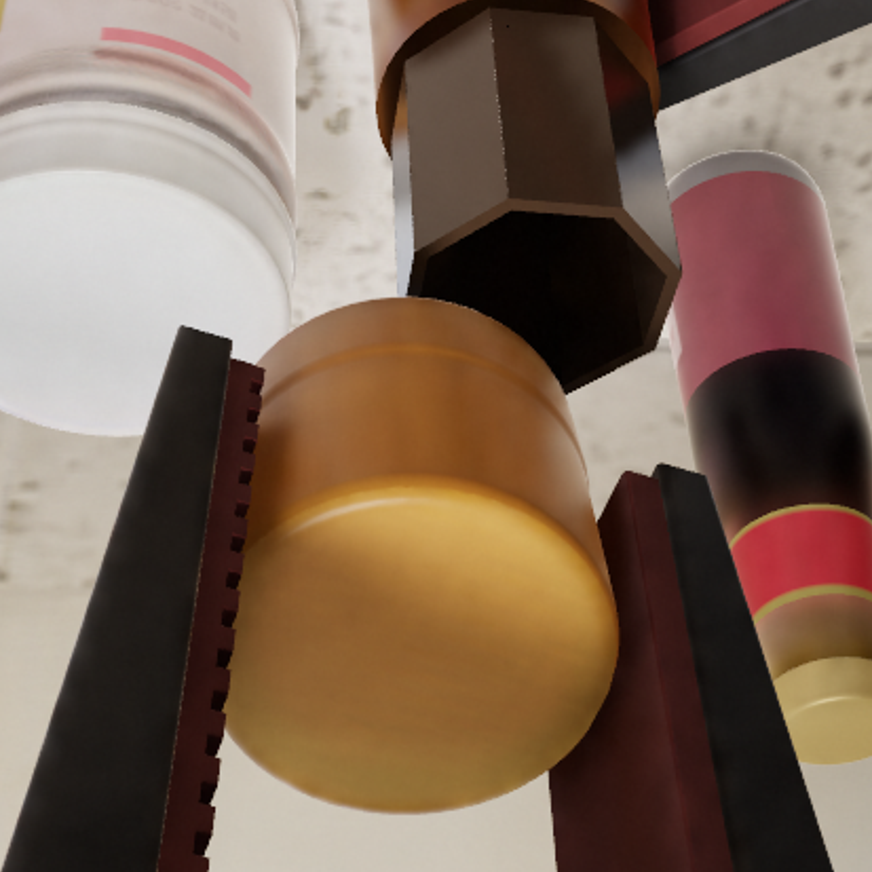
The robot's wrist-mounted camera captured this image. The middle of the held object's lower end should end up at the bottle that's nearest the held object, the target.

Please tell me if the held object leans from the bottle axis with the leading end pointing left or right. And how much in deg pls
left, 1°
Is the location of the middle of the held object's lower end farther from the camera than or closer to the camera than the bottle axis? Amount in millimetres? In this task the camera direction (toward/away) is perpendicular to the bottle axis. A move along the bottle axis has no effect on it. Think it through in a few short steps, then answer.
Leading end at [399, 451], bottle at [537, 304]
Gap along the axis ≈ 16.2 mm
Pushed straight on, it lands at [395, 326]
Its miss has a component of 12.3 px farther from the camera
Scale that way ≈ 7.01 px/mm
Offset = 12.3 / 7.01 = 1.8 mm
Answer: farther, 1.8 mm
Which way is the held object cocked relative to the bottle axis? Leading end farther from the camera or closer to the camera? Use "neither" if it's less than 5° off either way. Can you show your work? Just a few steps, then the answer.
If it were straight, the held object would be seen about 50° from end-on
It's seen about 32° from end-on
Its rear end leans 50 - 32 = 18° closer to the camera, so its leading end points farther from the camera
Answer: farther
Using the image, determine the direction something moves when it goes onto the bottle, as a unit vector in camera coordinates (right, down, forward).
[-0.02, -0.78, 0.62]
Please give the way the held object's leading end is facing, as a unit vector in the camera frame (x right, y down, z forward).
[-0.02, -0.54, 0.84]
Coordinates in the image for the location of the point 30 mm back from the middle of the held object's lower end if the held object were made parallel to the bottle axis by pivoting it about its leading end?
[408, 727]
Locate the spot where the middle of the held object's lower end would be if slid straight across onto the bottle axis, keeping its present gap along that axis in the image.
[550, 429]
